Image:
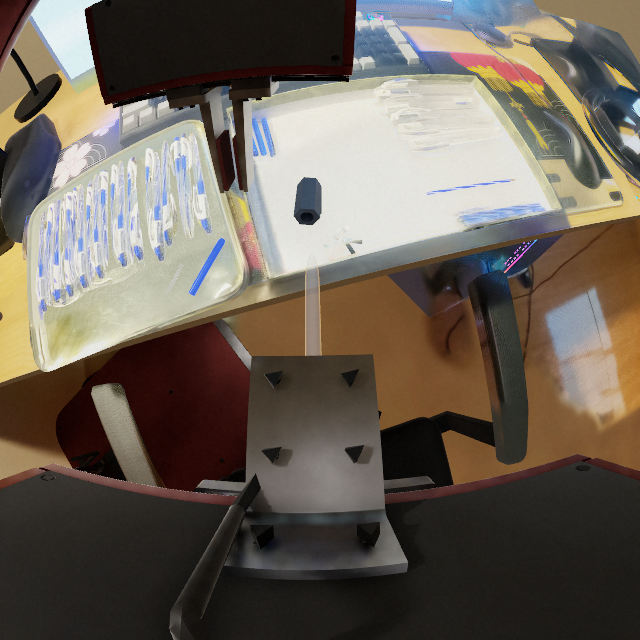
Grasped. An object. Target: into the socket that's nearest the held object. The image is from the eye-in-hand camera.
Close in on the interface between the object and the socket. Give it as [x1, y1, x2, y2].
[260, 190, 360, 290]
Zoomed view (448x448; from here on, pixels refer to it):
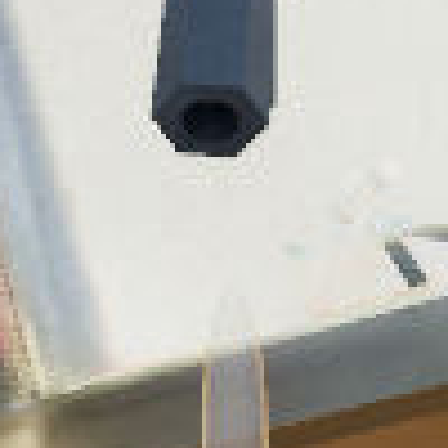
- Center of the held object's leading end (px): (232,293)
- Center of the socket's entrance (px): (209,121)
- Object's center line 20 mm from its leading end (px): (233,409)
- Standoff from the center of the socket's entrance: 32.5 mm
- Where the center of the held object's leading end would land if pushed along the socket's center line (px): (242,131)
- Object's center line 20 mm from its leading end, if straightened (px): (225,409)

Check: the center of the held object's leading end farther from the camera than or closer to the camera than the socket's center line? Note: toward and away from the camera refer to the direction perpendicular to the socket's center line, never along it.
Farther

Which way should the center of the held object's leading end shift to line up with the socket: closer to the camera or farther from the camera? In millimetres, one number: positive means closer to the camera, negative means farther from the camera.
1.7

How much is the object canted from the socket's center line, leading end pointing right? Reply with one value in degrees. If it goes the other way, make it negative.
-3

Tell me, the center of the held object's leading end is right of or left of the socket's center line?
Right

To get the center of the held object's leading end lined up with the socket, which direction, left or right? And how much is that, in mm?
Left, 5.2 mm
